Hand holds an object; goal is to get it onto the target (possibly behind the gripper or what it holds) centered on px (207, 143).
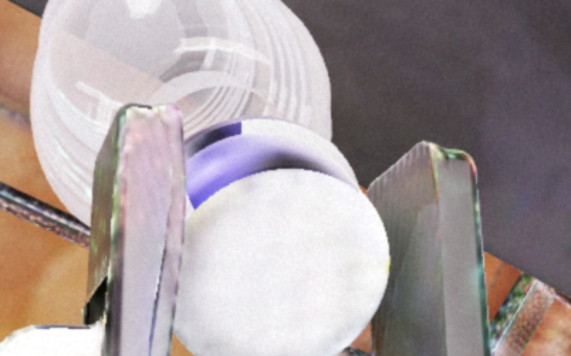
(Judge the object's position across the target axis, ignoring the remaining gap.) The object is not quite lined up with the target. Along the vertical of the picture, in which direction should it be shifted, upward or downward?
Upward
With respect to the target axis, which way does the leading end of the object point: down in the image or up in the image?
Up
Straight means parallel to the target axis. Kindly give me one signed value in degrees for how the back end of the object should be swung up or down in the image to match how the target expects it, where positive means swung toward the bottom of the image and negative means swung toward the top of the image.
-8.6°
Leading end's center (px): (249, 221)
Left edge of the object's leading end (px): (134, 229)
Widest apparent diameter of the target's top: 207 px
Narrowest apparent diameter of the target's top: 197 px
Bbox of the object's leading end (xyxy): [135, 113, 357, 322]
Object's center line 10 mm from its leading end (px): (264, 252)
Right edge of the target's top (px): (308, 139)
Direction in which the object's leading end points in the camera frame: [-0.23, -0.34, 0.91]
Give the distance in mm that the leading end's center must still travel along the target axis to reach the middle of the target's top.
Can't tell exactly when looking along the axis: probably 35 to 55 mm. A side view would help.
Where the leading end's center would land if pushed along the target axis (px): (209, 160)
